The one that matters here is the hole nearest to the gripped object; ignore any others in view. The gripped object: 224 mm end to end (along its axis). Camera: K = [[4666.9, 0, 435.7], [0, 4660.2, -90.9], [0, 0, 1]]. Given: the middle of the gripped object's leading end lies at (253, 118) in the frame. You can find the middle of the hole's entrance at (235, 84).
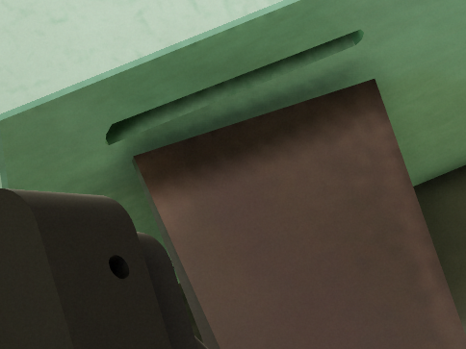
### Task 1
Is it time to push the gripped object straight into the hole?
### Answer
Not yet. Tilt the gripped object's back end 5° right and 3° to the near side, pivoting on its leading end. Move the gripped object 6 mm to the near side. Then slide it straight in.
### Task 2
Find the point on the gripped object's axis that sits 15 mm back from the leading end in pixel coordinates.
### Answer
(295, 231)
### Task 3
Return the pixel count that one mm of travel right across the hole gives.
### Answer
8.5
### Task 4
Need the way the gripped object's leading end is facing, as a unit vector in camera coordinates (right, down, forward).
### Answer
[-0.35, -0.87, 0.34]
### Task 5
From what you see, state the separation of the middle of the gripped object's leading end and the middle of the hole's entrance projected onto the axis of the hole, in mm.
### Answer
2 mm
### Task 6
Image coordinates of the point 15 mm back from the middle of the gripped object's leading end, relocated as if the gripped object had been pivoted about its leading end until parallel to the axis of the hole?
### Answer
(304, 225)
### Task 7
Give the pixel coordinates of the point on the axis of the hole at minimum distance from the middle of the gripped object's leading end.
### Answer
(243, 102)
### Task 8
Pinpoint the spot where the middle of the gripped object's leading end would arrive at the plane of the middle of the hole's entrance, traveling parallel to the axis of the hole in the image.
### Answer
(245, 100)
